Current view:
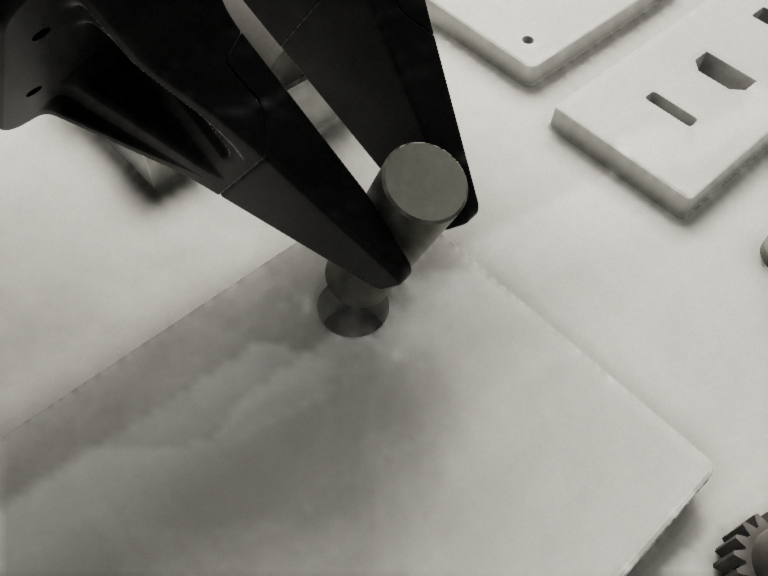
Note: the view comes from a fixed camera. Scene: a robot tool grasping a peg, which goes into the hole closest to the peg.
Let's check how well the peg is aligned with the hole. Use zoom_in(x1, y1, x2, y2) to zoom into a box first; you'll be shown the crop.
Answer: zoom_in(100, 40, 520, 460)
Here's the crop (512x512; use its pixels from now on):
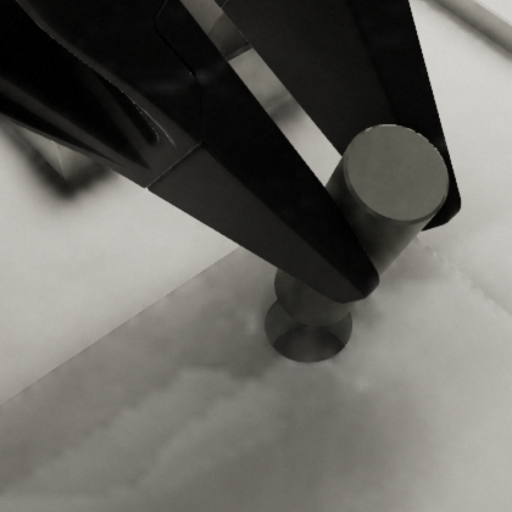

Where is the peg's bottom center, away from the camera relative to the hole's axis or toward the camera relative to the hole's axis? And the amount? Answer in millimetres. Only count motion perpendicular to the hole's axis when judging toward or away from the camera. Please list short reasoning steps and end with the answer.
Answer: Bottom at [314, 287], hole at [308, 324]
Gap along the axis ≈ 4.3 mm
Pushed straight in, it lands at [314, 300]
Its miss has a component of 24.5 px away from the camera
Scale that way ≈ 4.26 px/mm
Offset = 24.5 / 4.26 = 5.8 mm
Answer: Away, 5.8 mm

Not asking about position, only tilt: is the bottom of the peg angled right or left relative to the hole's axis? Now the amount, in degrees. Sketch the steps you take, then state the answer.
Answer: Bottom at [314, 287]
30 mm back along its center line: [359, 226]
If it were straight, that would be at [316, 183]
The difference has a component of 42.7 px right
At about 6.06 px/mm, that's 42.7 / 6.06 = 7.0 mm
Its top leans asin(7.0 / 30) = 13° that way, so its bottom points left
Answer: Left, 13°

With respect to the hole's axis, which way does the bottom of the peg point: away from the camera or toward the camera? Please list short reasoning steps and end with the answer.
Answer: Bottom at [314, 287]
30 mm back along its center line: [359, 226]
If it were straight, that would be at [316, 183]
The difference has a component of 34.5 px toward the camera
At about 4.65 px/mm, that's 34.5 / 4.65 = 7.4 mm
Its top leans asin(7.4 / 30) = 14° that way, so its bottom points away from the camera
Answer: Away

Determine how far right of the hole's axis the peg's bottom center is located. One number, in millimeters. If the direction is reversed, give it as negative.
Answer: 1.1
